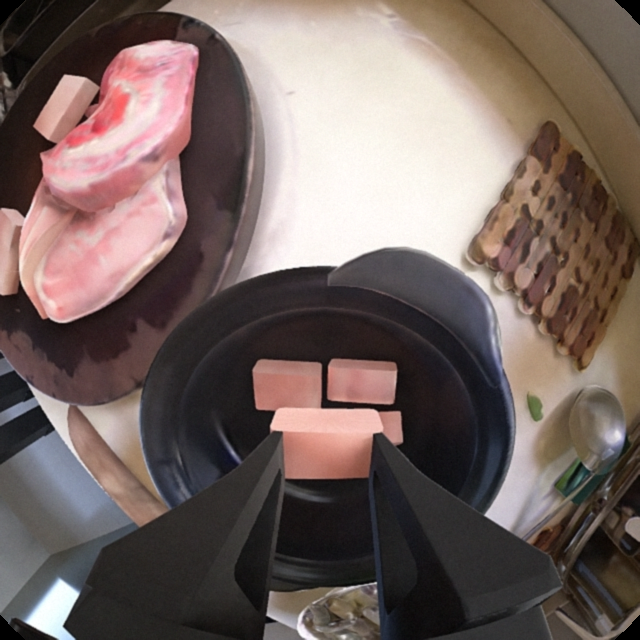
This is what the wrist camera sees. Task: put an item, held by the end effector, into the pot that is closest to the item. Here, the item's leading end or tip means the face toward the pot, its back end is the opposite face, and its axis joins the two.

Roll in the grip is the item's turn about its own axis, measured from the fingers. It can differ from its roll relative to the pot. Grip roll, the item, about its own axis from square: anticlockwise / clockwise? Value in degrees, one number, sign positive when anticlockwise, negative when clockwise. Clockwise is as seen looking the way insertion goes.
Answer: 1
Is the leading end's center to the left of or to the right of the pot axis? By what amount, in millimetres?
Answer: right, 1.9 mm
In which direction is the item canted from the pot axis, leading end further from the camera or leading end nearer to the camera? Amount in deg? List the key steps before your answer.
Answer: If it were straight, the item would be seen about 30° from end-on
It's seen about 29° from end-on
Its back end leans 30 - 29 = 1° nearer to the camera, so its leading end points further from the camera
=> further, 1°
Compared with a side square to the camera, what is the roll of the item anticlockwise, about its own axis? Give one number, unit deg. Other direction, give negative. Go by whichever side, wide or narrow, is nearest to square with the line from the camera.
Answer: 1
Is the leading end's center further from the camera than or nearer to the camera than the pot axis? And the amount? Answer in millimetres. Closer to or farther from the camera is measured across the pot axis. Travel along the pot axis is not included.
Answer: nearer, 27.7 mm
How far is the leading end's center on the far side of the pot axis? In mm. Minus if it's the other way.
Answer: -27.7
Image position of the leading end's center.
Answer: (326, 431)
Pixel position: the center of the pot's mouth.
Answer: (320, 481)
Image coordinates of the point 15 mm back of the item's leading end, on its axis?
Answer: (326, 451)
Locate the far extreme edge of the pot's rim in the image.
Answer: (315, 579)
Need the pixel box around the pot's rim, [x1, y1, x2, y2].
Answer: [145, 280, 501, 579]
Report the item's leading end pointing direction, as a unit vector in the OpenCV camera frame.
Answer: [0.03, -0.14, 0.99]
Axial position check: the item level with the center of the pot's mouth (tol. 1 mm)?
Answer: yes
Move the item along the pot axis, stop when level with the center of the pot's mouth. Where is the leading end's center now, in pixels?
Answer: (327, 430)
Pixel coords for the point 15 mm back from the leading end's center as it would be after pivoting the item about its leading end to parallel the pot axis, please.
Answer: (326, 451)
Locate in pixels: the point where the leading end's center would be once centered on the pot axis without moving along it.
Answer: (319, 482)
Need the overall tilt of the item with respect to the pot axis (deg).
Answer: 1°
